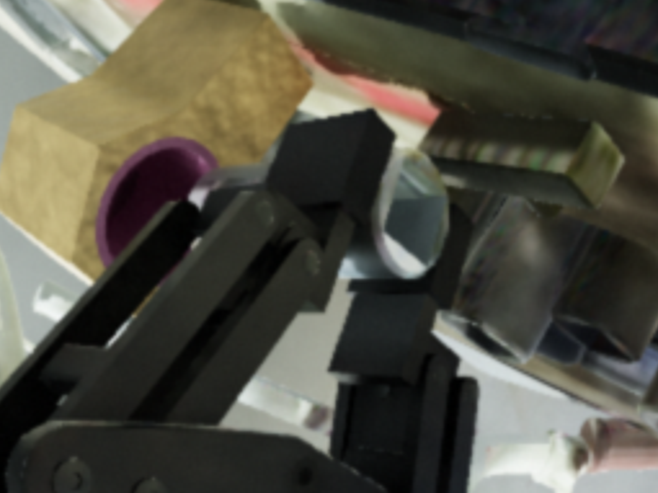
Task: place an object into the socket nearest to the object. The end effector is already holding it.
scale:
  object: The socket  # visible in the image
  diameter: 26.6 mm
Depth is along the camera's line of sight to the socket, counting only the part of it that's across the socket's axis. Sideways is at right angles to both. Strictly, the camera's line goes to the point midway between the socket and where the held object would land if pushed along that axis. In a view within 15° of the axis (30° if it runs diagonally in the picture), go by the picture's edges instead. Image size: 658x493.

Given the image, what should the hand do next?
Swing the object's back end 19 deg toward the bottom of the picture and 9 deg to the far side, pivoting on its leading end. Move the object 0.0046 m toward the bottom of the picture and 0.0081 m to the near side. Then push it straight in.
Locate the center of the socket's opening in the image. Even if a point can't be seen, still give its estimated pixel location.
(163, 214)
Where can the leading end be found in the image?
(224, 220)
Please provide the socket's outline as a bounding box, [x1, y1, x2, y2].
[105, 147, 217, 279]
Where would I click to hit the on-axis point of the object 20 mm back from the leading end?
(300, 217)
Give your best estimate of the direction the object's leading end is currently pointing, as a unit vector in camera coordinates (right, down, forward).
[-0.70, 0.07, 0.71]
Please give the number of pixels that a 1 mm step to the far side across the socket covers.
3.8
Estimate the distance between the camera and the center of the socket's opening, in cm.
16.5 cm
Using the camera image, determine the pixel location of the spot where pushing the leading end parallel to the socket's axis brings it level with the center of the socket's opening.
(201, 208)
